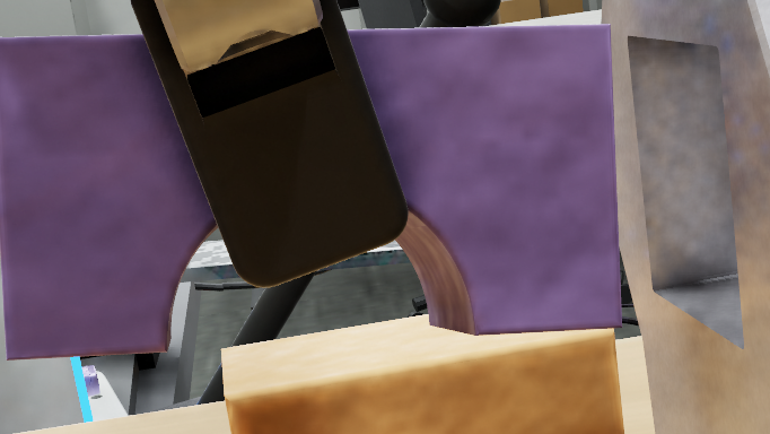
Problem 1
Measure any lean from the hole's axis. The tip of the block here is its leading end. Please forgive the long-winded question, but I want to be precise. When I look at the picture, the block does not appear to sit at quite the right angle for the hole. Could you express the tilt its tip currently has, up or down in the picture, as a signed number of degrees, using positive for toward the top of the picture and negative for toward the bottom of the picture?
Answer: -7°

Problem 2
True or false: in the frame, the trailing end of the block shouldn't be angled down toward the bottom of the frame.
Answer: False

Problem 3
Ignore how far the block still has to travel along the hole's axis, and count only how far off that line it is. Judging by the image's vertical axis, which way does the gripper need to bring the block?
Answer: Down

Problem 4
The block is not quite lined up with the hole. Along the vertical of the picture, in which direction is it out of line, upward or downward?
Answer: Upward
